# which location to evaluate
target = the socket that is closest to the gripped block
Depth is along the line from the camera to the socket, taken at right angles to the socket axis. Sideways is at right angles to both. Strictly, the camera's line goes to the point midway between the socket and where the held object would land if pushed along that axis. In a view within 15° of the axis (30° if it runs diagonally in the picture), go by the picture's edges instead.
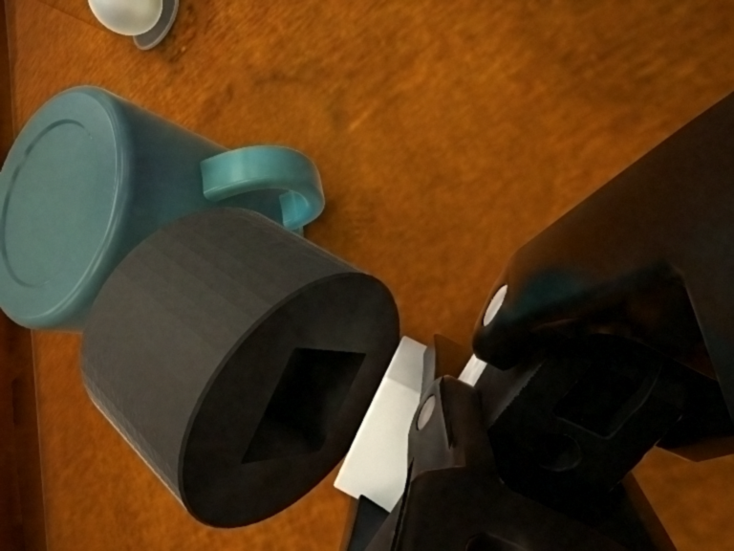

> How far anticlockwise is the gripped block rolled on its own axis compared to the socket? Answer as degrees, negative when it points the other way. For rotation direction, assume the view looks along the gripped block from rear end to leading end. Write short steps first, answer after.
Across its leading end, its midline runs from (347, 454) to (395, 353)
Matched to the socket, that would run from (345, 458) to (396, 350)
So it's rolled about 10° anticlockwise
Answer: 10

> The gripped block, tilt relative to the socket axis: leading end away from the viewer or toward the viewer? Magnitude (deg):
Toward, 26°

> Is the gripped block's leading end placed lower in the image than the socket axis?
No

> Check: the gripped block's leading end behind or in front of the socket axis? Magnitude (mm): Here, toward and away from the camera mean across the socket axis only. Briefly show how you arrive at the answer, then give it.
Leading end at (370, 405), socket at (308, 404)
Gap along the axis ≈ 11.0 mm
Pushed straight in, it lands at (332, 376)
Its miss has a component of 2.6 px away from the viewer
Scale that way ≈ 2.48 px/mm
Offset = 2.6 / 2.48 = 1.0 mm
Answer: Behind, 1.0 mm

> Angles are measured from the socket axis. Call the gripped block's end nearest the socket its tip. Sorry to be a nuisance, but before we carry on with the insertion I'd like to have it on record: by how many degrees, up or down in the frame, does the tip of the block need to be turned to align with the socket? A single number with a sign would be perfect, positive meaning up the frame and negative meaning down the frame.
+10°

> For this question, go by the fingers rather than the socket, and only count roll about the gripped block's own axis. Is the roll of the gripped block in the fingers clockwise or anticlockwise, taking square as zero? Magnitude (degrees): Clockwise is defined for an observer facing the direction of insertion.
Anticlockwise, 3°

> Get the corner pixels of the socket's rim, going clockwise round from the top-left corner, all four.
(294, 347), (366, 353), (319, 451), (240, 464)

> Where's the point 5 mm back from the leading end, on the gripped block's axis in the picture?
(393, 416)

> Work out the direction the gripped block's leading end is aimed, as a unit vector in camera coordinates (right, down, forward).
[-0.90, -0.43, 0.10]
